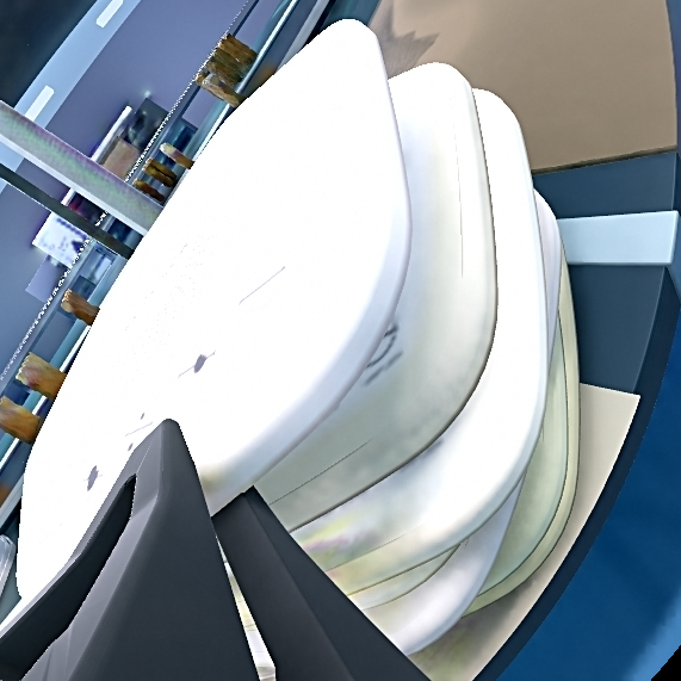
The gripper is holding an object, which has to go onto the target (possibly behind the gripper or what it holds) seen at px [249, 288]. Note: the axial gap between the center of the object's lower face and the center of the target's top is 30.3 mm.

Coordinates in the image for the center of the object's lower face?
(176, 297)
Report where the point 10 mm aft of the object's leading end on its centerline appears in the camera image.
(156, 285)
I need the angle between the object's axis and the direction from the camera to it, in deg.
76
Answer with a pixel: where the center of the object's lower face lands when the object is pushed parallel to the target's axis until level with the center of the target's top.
(232, 332)
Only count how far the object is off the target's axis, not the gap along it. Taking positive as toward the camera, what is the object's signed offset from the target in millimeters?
+12 mm
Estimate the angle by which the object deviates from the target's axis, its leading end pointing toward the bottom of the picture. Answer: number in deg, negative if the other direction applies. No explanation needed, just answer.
-1
